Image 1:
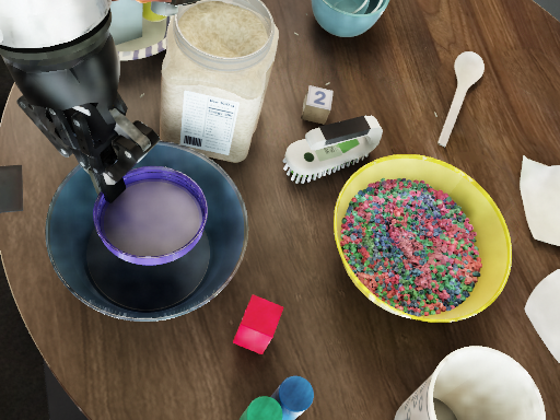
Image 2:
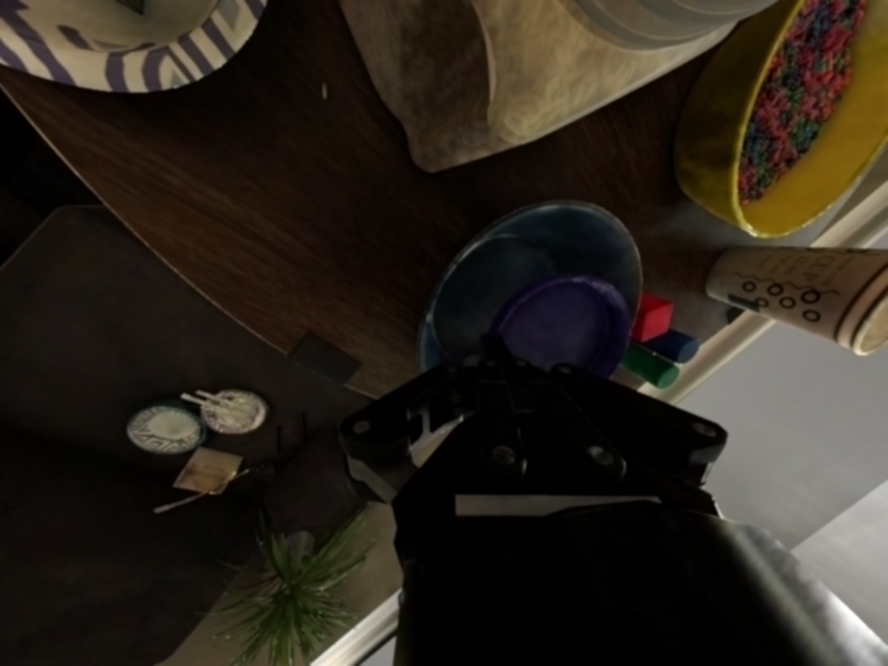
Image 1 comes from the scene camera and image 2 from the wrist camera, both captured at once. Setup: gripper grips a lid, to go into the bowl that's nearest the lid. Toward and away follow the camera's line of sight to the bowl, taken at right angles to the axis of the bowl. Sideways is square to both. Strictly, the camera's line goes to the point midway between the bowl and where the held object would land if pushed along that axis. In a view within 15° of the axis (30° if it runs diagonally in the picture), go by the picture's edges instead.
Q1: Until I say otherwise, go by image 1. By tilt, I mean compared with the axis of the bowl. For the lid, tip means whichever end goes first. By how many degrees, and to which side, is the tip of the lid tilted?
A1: 4° to the right
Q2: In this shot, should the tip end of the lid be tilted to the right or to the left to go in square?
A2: It should be tilted to the left.
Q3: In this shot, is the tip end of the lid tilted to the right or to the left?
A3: It's tilted to the right.
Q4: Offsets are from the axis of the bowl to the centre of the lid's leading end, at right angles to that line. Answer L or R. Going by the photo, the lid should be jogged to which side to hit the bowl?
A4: L
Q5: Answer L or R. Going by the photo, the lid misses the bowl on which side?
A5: R
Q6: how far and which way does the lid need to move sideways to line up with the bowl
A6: 2.6 mm left
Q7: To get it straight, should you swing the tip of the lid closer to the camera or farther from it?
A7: farther
